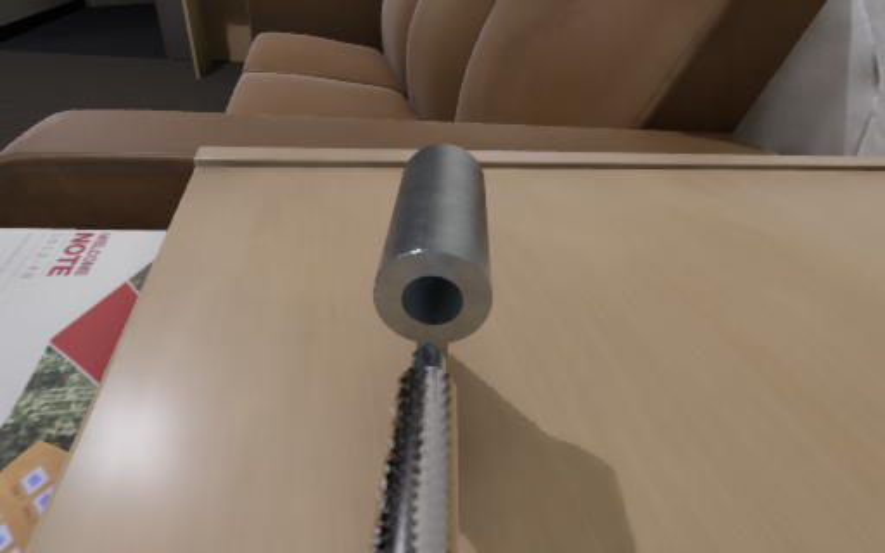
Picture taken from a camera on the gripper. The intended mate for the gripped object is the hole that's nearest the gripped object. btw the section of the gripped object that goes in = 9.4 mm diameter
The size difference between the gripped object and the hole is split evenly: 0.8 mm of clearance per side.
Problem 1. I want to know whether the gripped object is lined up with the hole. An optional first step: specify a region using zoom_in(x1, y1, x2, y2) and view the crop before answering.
zoom_in(270, 193, 630, 553)
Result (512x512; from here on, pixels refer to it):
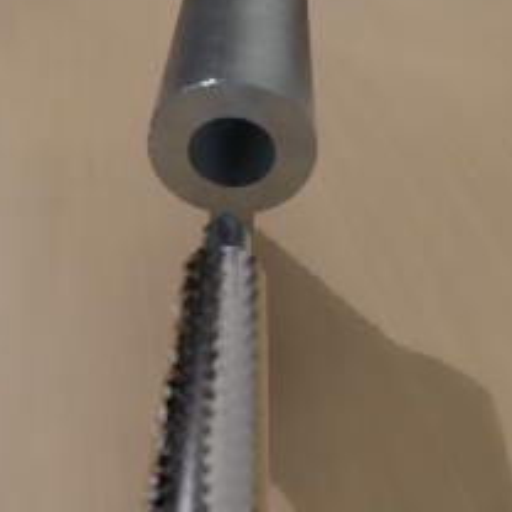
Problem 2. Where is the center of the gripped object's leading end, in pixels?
[226, 215]
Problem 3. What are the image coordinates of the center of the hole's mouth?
[231, 153]
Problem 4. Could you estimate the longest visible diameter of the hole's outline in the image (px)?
89
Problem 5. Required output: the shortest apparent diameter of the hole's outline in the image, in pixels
69
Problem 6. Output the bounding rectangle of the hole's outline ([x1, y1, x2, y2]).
[187, 117, 275, 186]
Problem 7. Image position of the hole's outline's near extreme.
[235, 117]
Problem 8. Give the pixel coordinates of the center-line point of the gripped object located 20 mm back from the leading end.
[217, 337]
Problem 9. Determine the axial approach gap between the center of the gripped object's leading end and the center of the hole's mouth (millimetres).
5.2
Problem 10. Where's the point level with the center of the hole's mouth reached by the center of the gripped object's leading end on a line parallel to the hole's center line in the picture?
[229, 186]
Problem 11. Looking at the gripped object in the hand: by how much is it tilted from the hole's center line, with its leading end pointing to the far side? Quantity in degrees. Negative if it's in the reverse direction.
9
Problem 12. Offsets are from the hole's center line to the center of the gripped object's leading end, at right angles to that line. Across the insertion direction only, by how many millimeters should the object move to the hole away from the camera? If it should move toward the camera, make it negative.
-5.4 mm
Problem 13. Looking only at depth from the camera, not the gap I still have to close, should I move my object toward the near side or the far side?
Toward the near side.
